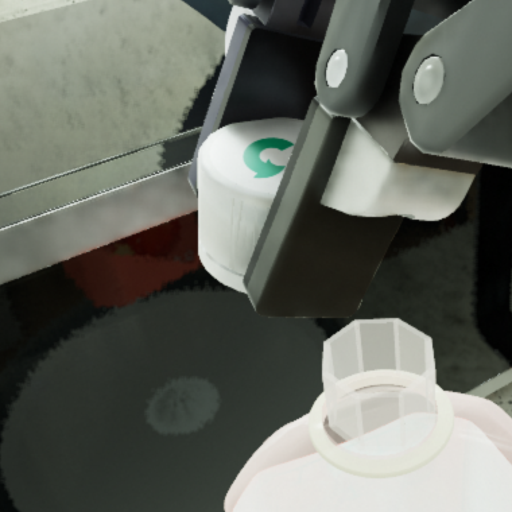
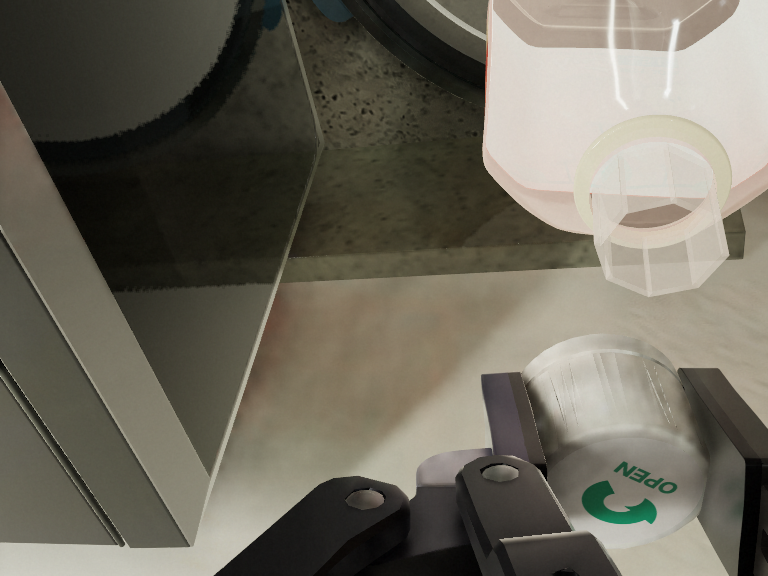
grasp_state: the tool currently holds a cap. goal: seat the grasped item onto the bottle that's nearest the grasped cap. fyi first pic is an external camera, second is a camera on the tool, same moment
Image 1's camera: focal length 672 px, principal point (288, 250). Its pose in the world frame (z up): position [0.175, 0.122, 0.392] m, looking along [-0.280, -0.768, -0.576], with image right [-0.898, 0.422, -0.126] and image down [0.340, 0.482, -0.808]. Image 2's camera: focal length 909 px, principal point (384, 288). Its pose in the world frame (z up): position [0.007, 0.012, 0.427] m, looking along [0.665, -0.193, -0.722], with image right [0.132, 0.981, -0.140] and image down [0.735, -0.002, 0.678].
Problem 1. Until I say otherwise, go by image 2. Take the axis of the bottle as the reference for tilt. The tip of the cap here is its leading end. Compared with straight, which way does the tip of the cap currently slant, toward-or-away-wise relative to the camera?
Away from the camera

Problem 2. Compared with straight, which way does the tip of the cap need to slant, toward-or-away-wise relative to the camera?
Toward the camera
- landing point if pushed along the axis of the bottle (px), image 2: (590, 301)
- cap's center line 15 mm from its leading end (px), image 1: (280, 188)

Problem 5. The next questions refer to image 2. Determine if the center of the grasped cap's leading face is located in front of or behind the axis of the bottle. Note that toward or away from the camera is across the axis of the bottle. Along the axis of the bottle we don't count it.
behind

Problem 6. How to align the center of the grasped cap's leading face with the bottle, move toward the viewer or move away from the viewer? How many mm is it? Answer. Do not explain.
12 mm toward
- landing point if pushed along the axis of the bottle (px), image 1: (294, 343)
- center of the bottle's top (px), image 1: (377, 355)
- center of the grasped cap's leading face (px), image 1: (278, 250)
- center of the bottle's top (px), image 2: (661, 249)
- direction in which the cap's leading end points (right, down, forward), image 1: [-0.04, 0.77, 0.64]

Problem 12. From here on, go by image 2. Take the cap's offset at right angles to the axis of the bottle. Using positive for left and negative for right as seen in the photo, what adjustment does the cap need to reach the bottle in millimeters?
-14 mm

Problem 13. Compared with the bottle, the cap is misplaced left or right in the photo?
Left
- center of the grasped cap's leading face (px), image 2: (593, 398)
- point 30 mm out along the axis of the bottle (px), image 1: (369, 242)
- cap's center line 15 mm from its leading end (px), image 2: (607, 457)
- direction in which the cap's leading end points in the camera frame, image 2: [0.02, -0.58, 0.81]
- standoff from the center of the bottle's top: 26 mm
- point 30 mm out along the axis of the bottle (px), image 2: (675, 364)

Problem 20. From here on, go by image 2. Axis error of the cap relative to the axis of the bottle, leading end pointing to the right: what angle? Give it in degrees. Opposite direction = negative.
-8

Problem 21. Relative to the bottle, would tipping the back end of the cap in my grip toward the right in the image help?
No
